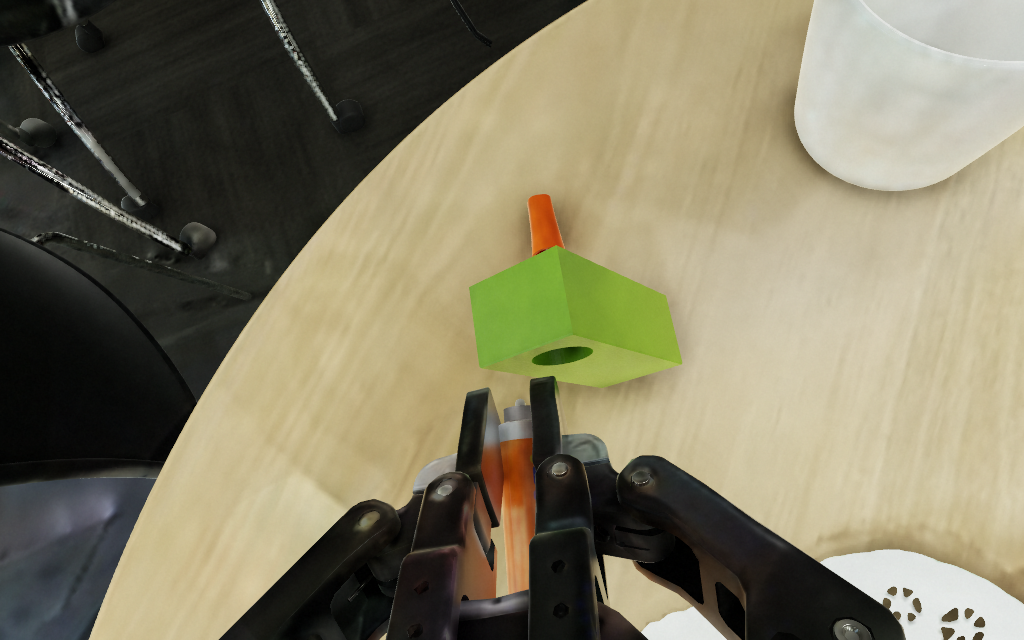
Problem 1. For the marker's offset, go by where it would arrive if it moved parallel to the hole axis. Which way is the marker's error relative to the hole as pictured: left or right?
Left
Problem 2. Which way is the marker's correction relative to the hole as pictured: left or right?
Right
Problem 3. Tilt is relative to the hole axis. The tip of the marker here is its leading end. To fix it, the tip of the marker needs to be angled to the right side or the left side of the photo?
It needs to be angled to the left side.
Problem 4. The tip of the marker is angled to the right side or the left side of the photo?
It is angled to the right side.
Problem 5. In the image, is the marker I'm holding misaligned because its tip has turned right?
Yes
